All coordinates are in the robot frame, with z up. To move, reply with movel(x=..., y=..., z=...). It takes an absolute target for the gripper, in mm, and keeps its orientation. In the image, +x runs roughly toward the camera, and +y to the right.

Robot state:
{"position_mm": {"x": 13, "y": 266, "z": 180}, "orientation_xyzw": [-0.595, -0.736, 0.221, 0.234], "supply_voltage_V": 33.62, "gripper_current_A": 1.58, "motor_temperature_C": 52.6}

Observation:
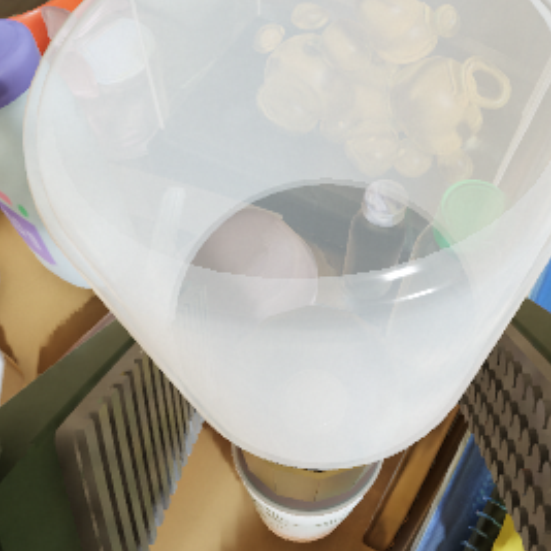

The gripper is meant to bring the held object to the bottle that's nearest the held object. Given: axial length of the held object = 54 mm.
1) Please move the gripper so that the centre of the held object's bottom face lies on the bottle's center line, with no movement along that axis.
movel(x=10, y=266, z=180)

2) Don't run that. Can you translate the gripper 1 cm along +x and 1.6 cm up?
movel(x=23, y=266, z=196)
